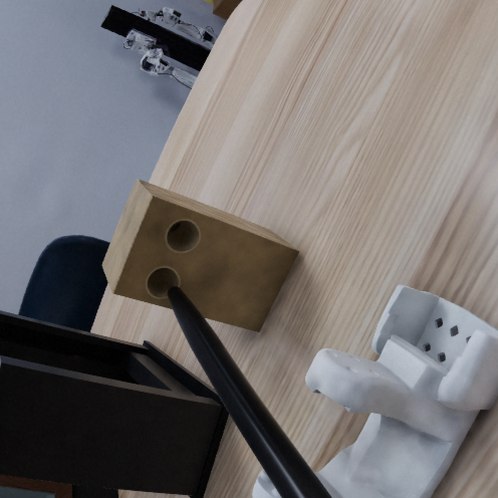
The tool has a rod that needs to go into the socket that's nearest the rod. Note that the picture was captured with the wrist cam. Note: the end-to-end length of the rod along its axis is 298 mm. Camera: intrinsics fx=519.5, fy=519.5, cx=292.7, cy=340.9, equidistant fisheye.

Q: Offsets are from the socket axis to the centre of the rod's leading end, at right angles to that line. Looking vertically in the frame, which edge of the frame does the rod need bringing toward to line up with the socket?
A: The top edge
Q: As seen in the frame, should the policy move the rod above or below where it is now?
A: Above
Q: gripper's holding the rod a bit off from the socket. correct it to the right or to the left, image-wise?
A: to the left
